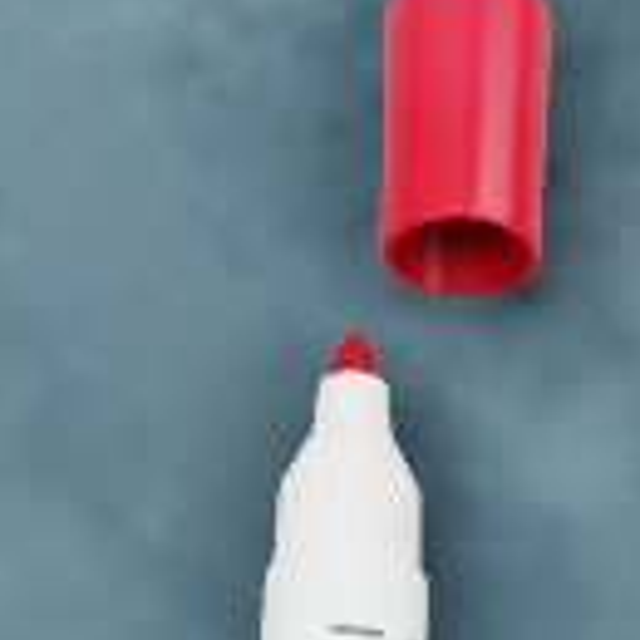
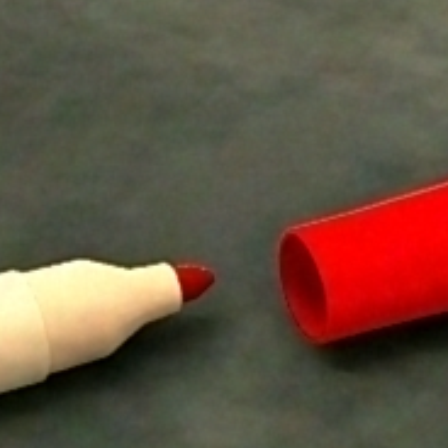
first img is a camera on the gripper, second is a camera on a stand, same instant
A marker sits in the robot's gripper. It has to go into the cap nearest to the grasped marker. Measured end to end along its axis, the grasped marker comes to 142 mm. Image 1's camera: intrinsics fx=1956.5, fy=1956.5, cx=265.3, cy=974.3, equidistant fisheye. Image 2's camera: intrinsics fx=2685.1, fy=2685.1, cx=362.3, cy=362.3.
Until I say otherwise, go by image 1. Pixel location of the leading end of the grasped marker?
(355, 335)
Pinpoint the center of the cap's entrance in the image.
(460, 257)
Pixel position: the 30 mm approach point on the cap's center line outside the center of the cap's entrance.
(448, 534)
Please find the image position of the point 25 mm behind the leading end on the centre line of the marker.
(346, 570)
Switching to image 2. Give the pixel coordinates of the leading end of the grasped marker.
(212, 276)
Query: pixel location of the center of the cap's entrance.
(303, 286)
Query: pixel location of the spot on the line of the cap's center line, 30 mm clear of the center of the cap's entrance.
(88, 345)
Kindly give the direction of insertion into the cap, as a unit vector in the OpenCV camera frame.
[0.89, -0.25, 0.38]
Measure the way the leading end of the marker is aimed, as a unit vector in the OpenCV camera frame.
[0.88, -0.25, 0.41]
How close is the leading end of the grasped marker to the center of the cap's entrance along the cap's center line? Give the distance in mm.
9 mm
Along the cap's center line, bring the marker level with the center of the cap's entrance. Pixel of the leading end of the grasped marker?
(270, 261)
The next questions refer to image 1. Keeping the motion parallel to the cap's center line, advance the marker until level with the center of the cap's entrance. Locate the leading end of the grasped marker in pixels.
(360, 262)
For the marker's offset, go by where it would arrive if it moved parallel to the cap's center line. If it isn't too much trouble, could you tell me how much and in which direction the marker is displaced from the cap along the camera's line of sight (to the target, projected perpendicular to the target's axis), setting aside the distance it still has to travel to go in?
2 mm away from the camera
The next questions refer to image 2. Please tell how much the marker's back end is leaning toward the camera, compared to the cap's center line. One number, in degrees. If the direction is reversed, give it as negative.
+2
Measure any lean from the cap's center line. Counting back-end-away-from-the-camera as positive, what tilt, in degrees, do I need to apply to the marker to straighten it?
2 degrees
